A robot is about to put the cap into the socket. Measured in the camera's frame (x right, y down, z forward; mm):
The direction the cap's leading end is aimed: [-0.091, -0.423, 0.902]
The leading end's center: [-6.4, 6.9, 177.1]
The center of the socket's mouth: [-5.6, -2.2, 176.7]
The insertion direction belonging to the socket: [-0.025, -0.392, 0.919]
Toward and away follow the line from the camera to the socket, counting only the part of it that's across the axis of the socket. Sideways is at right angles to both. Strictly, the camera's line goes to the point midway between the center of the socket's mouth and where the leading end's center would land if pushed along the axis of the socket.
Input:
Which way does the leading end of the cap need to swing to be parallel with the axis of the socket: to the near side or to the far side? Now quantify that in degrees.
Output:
1.9° to the far side
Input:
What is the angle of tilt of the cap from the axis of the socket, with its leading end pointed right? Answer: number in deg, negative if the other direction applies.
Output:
-3.8
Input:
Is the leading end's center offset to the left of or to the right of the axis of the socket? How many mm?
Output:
1 mm left
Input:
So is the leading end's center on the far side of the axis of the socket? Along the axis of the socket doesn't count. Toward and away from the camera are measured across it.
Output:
yes
